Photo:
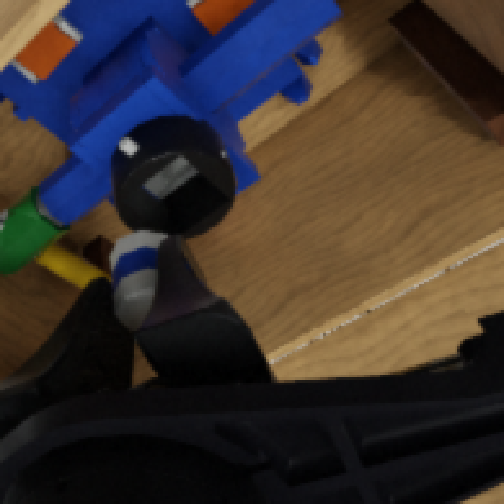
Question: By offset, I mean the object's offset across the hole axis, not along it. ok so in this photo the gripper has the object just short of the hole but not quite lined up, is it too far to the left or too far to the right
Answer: too far to the left

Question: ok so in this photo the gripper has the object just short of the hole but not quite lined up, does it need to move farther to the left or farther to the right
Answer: farther to the right

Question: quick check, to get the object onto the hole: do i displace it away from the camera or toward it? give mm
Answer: toward the camera, 3.7 mm

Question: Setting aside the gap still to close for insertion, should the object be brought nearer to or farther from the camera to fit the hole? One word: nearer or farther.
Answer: nearer
